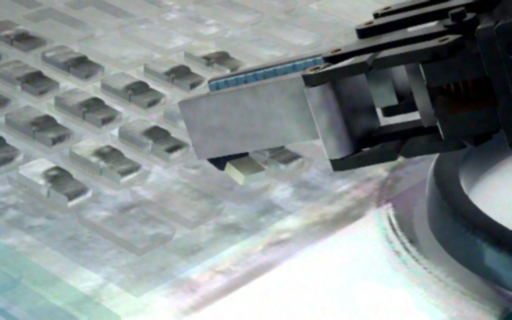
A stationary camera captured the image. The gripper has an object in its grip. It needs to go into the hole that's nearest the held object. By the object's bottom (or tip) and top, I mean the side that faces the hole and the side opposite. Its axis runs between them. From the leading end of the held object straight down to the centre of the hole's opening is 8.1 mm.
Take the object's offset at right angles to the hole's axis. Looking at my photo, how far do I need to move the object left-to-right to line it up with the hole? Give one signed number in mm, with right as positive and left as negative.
-1 mm
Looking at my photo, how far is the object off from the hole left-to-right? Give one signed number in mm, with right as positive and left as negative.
+1 mm
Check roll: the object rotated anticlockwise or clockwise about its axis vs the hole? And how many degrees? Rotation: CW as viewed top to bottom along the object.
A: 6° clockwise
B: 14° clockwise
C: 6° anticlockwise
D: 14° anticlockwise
A
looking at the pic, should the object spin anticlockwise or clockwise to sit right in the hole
anticlockwise
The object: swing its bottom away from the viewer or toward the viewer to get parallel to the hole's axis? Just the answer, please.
Toward
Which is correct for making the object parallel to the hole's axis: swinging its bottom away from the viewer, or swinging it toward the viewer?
Toward
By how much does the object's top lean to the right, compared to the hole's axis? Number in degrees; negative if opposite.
+12
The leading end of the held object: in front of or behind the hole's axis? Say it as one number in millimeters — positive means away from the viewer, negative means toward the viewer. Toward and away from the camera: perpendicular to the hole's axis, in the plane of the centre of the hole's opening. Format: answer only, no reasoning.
-8
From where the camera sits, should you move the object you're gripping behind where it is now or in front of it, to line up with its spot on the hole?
Behind
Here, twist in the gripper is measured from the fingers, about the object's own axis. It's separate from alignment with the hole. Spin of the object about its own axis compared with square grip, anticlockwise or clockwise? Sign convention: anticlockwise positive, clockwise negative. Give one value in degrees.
-21
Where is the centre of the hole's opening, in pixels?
[224, 172]
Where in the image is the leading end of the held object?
[226, 164]
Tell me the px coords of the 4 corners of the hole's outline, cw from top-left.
[174, 164], [207, 149], [273, 181], [241, 197]
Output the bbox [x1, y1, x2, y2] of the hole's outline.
[174, 149, 273, 197]
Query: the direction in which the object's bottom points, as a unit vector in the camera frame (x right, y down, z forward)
[-0.29, 0.81, 0.50]
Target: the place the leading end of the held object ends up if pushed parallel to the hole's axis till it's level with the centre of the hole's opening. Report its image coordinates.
[224, 182]
